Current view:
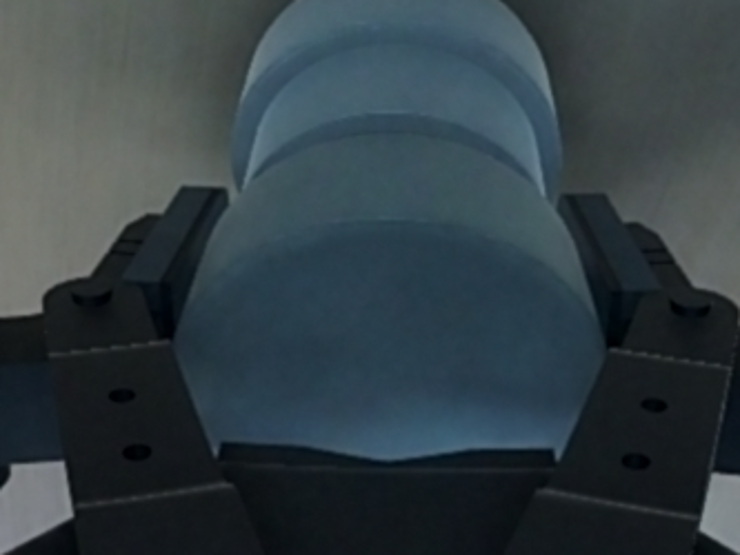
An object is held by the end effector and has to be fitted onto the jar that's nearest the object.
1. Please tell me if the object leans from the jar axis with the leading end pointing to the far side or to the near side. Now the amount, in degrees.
Far side, 10°
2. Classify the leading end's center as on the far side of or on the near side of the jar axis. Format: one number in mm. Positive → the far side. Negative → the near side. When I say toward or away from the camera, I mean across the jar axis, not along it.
+6.0
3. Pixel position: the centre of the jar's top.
(392,245)
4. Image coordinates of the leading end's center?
(390,309)
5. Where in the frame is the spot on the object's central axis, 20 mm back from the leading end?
(388,398)
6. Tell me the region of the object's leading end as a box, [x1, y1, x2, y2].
[198, 133, 582, 453]
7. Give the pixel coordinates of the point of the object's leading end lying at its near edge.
(397,132)
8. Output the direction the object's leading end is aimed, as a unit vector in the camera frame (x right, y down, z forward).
[0.01, -0.29, 0.96]
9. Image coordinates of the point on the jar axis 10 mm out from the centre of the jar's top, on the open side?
(390,292)
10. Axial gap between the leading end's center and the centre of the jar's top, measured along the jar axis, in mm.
6.8 mm
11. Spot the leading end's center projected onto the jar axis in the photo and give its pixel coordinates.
(391,277)
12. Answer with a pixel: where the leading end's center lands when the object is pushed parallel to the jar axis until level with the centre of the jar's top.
(392,277)
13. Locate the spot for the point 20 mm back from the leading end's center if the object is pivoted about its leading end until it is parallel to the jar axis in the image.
(386,418)
